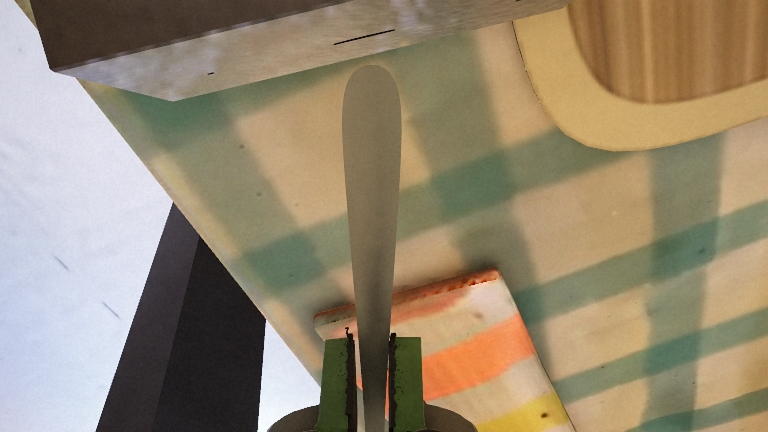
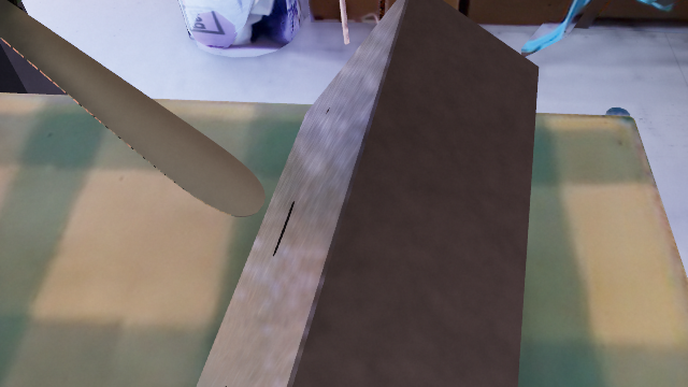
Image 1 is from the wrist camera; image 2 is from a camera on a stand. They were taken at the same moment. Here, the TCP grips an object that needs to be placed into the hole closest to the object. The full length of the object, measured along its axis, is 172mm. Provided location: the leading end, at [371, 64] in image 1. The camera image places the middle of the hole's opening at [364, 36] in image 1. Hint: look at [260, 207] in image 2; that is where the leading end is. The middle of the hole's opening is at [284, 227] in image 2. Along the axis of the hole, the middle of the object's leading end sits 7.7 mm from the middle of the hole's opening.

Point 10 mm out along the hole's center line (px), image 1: [373, 75]
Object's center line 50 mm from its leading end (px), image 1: [373, 254]
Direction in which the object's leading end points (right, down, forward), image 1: [-0.01, -0.98, -0.21]
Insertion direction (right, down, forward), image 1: [-0.23, -0.97, -0.11]
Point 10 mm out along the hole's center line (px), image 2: [247, 207]
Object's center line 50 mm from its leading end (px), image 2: [80, 81]
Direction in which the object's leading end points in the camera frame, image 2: [0.81, 0.58, 0.05]
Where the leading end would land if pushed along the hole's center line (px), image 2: [289, 222]
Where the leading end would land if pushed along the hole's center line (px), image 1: [364, 34]
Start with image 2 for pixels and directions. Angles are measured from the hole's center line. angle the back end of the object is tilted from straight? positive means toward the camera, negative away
-12°
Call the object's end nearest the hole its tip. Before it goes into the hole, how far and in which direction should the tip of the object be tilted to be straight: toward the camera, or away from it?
12° away from the camera
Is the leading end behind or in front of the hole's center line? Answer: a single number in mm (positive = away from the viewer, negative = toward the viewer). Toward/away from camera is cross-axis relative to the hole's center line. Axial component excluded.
-2.3
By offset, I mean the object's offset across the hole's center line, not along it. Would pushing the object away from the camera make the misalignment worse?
No
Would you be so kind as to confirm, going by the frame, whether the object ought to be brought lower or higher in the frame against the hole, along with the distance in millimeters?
Lower, 1.3 mm
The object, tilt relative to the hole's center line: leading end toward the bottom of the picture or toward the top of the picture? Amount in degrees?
Down, 7°
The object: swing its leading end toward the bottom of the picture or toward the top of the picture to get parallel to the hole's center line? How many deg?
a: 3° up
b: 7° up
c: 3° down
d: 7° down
b
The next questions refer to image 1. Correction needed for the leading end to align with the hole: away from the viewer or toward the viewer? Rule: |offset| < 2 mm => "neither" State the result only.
Away
